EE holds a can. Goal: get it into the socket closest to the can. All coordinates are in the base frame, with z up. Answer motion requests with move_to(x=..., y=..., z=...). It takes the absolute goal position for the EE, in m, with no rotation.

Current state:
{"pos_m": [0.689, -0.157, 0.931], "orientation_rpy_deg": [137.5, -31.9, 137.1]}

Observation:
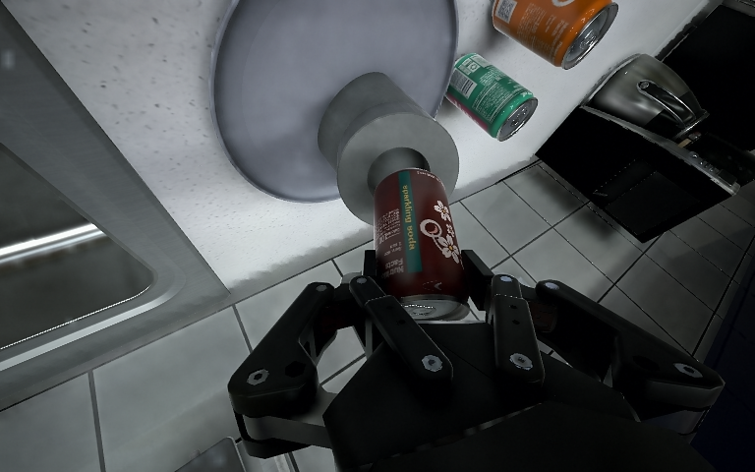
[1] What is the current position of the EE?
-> [0.689, -0.157, 0.931]
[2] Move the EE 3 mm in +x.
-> move_to(x=0.692, y=-0.157, z=0.931)
